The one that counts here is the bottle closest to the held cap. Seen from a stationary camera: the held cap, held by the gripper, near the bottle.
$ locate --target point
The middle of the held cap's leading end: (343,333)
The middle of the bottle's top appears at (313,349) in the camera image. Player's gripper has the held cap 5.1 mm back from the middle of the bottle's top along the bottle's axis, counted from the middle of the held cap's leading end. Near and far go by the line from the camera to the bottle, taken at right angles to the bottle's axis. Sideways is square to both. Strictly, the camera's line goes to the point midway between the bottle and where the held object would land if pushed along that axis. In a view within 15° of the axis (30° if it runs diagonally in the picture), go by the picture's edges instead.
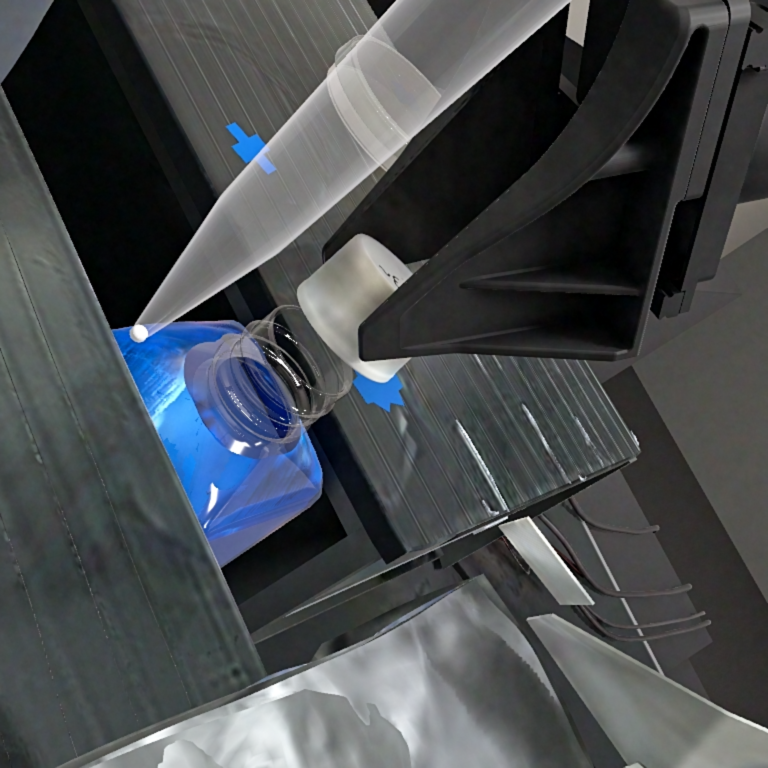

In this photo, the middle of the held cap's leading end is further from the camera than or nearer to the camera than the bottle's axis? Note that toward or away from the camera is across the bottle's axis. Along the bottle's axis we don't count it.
further
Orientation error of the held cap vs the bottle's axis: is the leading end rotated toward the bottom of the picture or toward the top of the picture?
down
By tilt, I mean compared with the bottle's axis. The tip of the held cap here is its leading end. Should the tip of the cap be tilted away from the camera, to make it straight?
Yes
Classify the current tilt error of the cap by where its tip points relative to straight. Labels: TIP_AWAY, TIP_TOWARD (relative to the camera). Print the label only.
TIP_TOWARD
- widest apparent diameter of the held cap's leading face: 130 px
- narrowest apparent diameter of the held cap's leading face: 38 px
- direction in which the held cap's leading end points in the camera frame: [-0.71, 0.64, 0.30]
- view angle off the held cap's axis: 73.0 deg
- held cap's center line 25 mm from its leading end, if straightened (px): (399,288)
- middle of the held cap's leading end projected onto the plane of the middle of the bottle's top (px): (333,342)
